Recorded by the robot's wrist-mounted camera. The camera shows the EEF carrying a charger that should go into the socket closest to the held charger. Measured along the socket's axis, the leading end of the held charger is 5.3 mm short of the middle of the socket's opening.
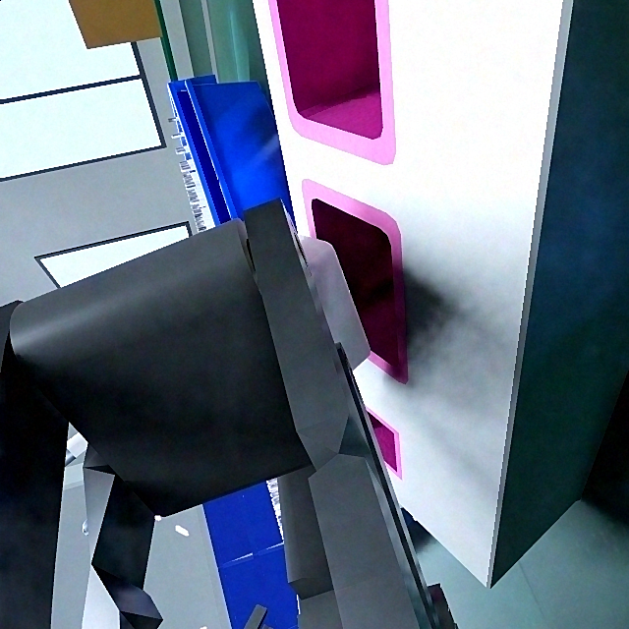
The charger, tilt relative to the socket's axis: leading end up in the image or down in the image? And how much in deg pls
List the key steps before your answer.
Leading end at (324, 291)
50 mm back along its center line: (173, 414)
If it were straight, that would be at (155, 388)
The difference has a component of 31.6 px down in the image
At about 4.31 px/mm, that's 31.6 / 4.31 = 7.3 mm
Its rear end leans asin(7.3 / 50) = 8° that way, so its leading end points up in the image
Answer: up, 8°
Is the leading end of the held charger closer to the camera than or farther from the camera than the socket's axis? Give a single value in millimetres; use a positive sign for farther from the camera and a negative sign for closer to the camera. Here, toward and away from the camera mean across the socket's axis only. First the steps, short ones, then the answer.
Leading end at (324, 291), socket at (355, 284)
Gap along the axis ≈ 5.3 mm
Pushed straight in, it lands at (339, 282)
Its miss has a component of 12.5 px farther from the camera
Scale that way ≈ 1.76 px/mm
Offset = 12.5 / 1.76 = 7.1 mm
Answer: +7.1
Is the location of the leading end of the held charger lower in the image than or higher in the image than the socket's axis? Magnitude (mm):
higher, 2.7 mm
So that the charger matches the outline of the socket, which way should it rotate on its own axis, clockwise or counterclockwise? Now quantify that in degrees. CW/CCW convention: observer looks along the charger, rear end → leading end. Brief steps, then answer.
Across its leading end, its midline runs from (300, 232) to (344, 342)
Matched to the socket, that would run from (307, 234) to (338, 338)
So it's rolled about 8° counterclockwise
Answer: clockwise, 8°
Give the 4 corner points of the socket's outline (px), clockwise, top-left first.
(309, 194), (390, 233), (399, 371), (330, 321)
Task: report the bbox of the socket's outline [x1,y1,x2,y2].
[309, 194, 399, 371]
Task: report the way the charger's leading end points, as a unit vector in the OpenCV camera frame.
[0.71, -0.59, 0.39]
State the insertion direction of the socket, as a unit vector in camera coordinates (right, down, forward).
[0.79, -0.47, 0.39]
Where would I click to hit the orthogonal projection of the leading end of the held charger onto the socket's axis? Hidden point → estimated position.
(339, 294)
